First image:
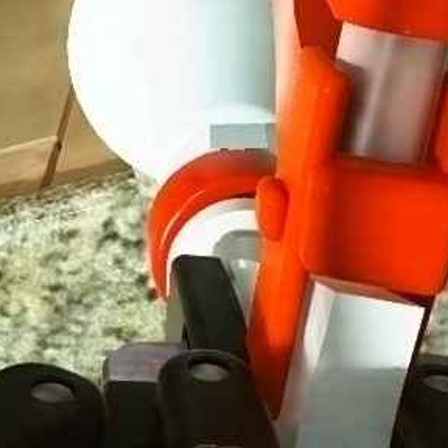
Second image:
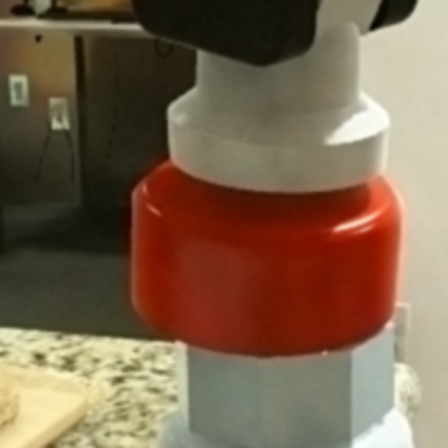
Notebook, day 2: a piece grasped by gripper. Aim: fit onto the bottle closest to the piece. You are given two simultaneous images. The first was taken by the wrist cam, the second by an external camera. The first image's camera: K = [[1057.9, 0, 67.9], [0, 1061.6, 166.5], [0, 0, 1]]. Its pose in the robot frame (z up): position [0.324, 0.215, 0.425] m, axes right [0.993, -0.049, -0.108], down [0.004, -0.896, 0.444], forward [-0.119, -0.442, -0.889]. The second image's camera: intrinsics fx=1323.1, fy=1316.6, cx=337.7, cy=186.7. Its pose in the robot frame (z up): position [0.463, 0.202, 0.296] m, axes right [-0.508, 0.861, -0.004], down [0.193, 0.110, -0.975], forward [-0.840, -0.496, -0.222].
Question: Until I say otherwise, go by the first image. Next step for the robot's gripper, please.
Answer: Swing the piece's rear end 6° left and 6° away from the camera, pivoting on its leading end. Move the piece 3 mm toward the camera. Then push it straight on.
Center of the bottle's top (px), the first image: (237, 208)
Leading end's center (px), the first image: (232, 230)
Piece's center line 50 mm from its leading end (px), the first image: (274, 362)
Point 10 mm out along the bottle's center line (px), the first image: (239, 234)
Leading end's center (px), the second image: (264, 294)
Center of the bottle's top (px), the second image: (283, 320)
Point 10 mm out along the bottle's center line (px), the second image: (282, 242)
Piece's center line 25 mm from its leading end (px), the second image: (271, 105)
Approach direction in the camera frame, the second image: [0.00, 0.98, 0.22]
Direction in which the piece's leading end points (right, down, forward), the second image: [-0.05, 0.93, 0.36]
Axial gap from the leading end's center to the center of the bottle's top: 3 mm
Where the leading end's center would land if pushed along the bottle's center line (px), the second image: (264, 314)
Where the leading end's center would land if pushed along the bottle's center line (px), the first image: (232, 223)
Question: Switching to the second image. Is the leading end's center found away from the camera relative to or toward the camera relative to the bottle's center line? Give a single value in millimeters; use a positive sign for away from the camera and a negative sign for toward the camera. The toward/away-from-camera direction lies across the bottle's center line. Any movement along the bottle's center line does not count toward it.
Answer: +3
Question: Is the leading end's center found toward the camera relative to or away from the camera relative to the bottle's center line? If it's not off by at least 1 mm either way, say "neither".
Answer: Away
